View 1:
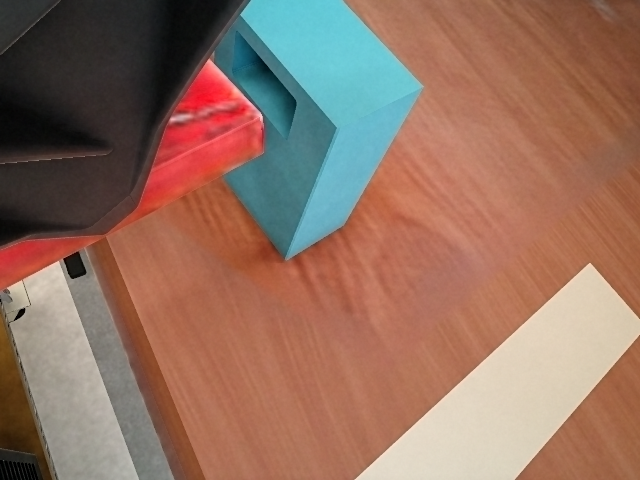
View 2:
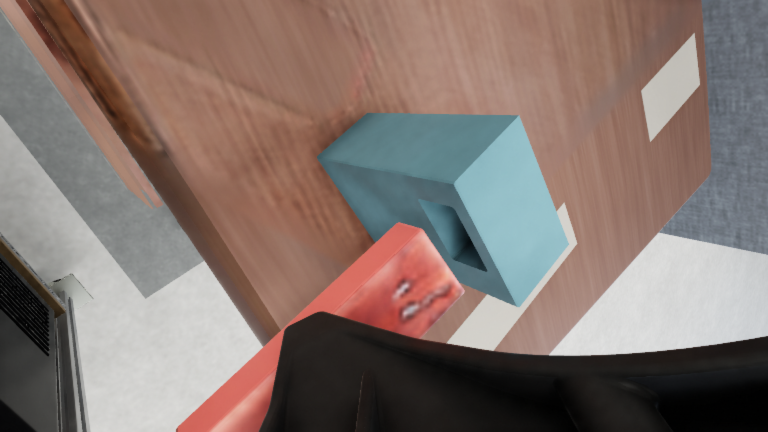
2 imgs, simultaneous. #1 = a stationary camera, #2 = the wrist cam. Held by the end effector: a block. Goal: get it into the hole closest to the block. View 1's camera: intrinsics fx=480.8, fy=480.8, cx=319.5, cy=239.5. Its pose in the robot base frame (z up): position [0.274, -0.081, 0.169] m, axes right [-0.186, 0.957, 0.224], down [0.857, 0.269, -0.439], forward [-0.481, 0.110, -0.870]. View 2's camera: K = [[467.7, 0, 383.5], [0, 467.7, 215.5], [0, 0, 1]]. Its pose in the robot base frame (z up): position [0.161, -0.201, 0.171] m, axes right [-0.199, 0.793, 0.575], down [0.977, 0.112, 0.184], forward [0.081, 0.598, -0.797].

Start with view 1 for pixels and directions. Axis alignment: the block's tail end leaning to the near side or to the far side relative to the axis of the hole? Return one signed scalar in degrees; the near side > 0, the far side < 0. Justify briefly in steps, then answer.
If it were straight, the block would be seen about 66° from end-on
It's seen about 69° from end-on
Its tail end leans 69 - 66 = 3° to the far side, so its leading end points to the near side
Answer: -3
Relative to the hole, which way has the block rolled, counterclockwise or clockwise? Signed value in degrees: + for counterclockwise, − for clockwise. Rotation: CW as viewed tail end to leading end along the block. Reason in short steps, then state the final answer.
Across its leading end, its midline runs from (210, 75) to (265, 135)
Matched to the hole, that would run from (210, 70) to (265, 139)
So it's rolled about 8° counterclockwise
Answer: 8
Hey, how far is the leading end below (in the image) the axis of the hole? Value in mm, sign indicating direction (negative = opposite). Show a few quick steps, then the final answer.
Leading end at (237, 104), hole at (262, 86)
Gap along the axis ≈ 8.9 mm
Pushed straight in, it lands at (263, 93)
Its miss has a component of 6.5 px toward the bottom of the picture
Scale that way ≈ 3.71 px/mm
Offset = 6.5 / 3.71 = 1.8 mm
Answer: 1.8
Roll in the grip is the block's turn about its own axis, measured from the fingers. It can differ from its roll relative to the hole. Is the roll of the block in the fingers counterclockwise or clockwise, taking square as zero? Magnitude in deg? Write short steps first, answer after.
Across its leading end, its midline runs from (210, 75) to (265, 135)
Square in the fingers, that would run from (210, 68) to (265, 141)
So it's rolled about 11° counterclockwise
Answer: 11° counterclockwise
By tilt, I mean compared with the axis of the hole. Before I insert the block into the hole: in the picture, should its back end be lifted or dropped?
Lifted
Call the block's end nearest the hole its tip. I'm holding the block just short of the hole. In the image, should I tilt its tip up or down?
Down
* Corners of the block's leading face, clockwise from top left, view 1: (207, 53), (265, 113), (266, 154), (213, 96)
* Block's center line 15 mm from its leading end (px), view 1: (189, 126)
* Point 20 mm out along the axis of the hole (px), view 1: (200, 112)
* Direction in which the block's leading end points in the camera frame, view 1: [0.78, -0.50, 0.37]
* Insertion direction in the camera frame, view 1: [0.77, -0.47, 0.44]
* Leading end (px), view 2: (432, 255)
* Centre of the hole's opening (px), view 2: (453, 235)
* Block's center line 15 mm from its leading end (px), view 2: (399, 288)
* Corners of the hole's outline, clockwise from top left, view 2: (416, 198), (453, 207), (489, 273), (452, 259)
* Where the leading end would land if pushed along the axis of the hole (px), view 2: (450, 236)
